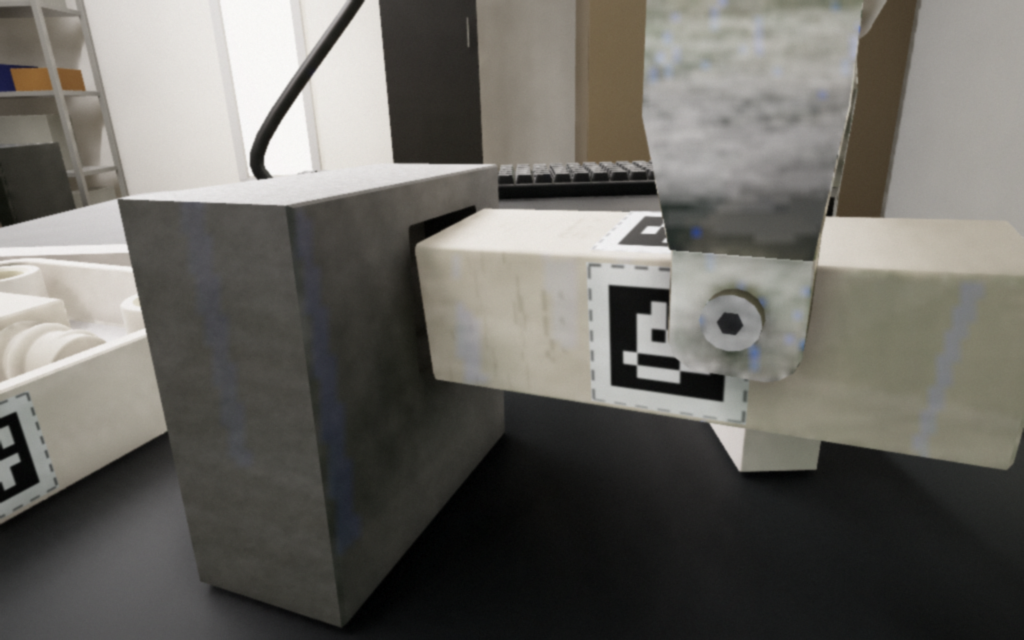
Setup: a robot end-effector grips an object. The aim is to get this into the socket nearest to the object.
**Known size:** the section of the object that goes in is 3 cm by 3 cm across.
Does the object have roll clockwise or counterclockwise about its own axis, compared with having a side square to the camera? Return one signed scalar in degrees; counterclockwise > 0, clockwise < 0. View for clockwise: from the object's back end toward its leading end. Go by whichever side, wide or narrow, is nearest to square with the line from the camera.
22.9
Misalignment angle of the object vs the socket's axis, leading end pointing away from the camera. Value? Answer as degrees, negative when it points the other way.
3.9
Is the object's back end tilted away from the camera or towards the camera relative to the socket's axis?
towards
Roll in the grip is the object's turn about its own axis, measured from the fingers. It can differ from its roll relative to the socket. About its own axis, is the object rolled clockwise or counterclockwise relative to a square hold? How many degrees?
5.7° counterclockwise
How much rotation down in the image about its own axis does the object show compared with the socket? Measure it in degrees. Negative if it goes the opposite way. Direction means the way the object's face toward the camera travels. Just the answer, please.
5.9
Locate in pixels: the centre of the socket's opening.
(449, 284)
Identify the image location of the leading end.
(458, 290)
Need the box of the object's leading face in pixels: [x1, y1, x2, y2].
[411, 207, 494, 380]
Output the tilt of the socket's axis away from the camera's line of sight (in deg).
63.1
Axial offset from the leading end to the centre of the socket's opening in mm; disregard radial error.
2.5 mm
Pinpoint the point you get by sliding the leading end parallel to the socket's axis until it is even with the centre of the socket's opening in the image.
(448, 289)
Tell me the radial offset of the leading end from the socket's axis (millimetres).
1.1
